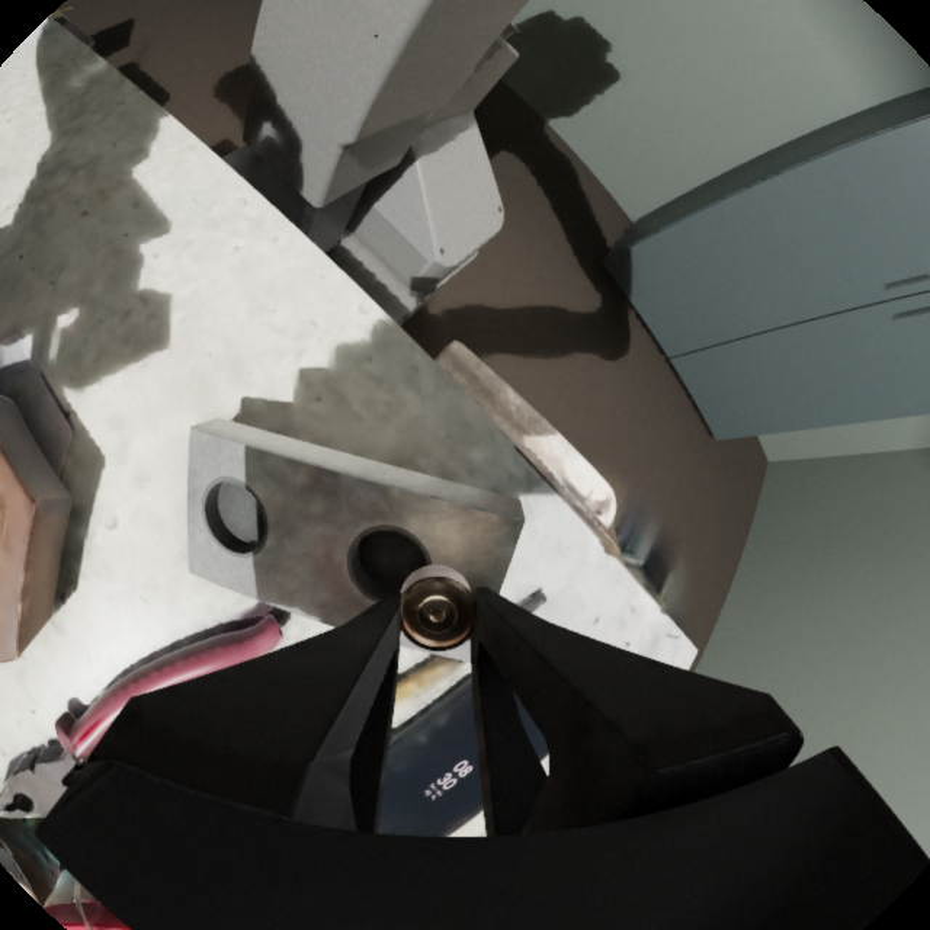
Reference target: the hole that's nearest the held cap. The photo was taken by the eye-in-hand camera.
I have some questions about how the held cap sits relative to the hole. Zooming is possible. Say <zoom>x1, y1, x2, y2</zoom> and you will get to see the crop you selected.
<zoom>230, 430, 560, 760</zoom>
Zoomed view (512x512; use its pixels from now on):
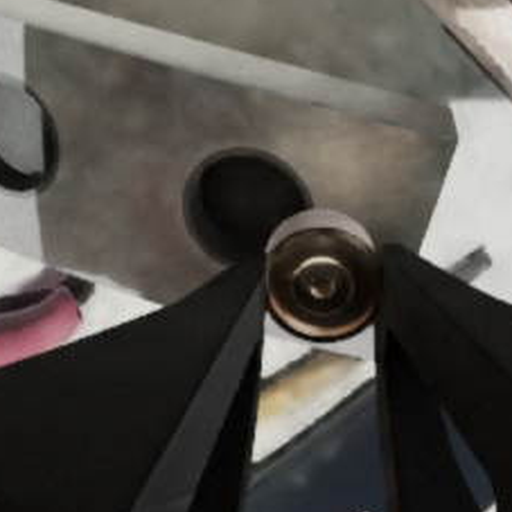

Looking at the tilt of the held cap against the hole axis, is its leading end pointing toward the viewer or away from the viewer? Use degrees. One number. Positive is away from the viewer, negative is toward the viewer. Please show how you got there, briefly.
Leading end at (320, 263)
10 mm back along its center line: (320, 288)
If it were straight, that would be at (314, 299)
The difference has a component of 10.8 px toward the viewer
At about 5.07 px/mm, that's 10.8 / 5.07 = 2.1 mm
Its back end leans asin(2.1 / 10) = 12° that way, so its leading end points away from the viewer
Answer: 12

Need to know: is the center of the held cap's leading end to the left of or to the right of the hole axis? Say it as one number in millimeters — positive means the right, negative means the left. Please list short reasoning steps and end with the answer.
Leading end at (320, 263), hole at (247, 213)
Gap along the axis ≈ 15.5 mm
Pushed straight in, it lands at (328, 218)
Its miss has a component of 79.4 px to the right
Scale that way ≈ 5.26 px/mm
Offset = 79.4 / 5.26 = 15.1 mm
Answer: 15.1

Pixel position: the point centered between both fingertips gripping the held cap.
(322, 282)

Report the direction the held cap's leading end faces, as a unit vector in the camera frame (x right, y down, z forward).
[-0.06, -0.08, 1.00]
